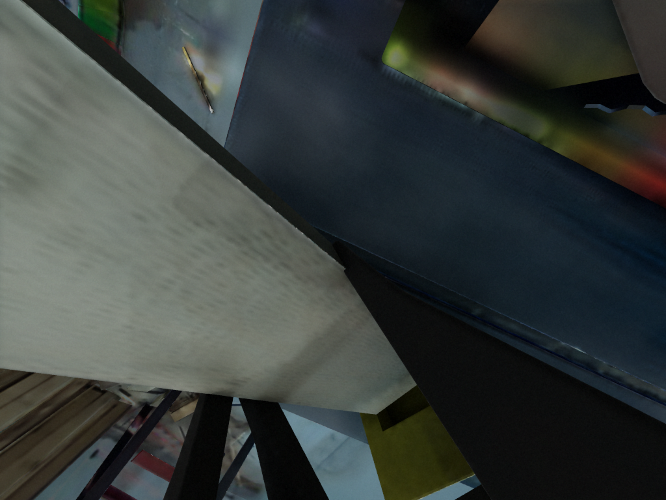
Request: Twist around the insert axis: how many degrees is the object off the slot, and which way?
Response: 5°, counterclockwise
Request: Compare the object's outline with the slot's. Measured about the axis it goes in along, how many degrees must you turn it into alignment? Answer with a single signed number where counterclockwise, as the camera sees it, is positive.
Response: -5 degrees
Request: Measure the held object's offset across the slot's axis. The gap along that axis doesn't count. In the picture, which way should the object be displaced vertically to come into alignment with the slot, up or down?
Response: Down
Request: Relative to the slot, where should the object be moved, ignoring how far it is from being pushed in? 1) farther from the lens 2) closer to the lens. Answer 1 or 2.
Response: 2
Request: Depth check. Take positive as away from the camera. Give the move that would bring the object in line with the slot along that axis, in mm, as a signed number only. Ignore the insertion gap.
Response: -6.2
